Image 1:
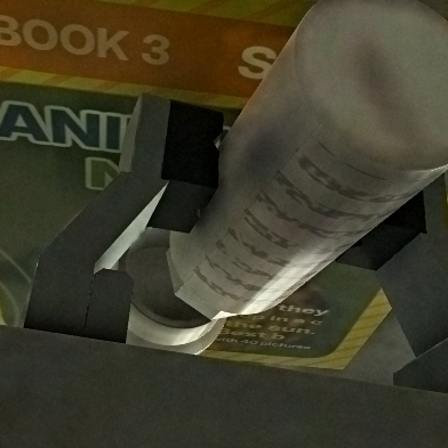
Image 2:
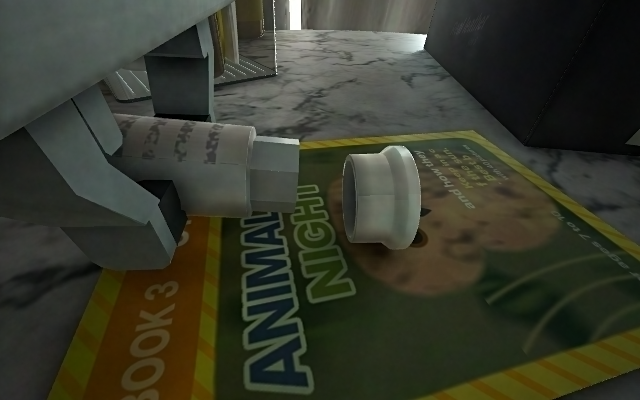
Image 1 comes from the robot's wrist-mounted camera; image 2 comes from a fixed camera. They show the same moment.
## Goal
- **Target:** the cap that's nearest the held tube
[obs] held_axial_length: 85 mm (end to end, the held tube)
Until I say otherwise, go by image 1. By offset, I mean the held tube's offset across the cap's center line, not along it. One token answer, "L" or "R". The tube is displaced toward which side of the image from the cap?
R

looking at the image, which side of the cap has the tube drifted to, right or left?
right

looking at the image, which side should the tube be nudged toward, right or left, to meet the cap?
left

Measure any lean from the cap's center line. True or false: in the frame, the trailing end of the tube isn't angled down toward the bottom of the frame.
False

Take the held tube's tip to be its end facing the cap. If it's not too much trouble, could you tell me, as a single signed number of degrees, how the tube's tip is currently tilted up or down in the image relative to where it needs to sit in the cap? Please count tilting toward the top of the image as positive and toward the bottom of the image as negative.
+7°

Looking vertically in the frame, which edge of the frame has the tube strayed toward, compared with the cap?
The bottom edge

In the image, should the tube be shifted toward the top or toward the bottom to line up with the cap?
Toward the top

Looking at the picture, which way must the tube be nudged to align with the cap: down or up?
Up
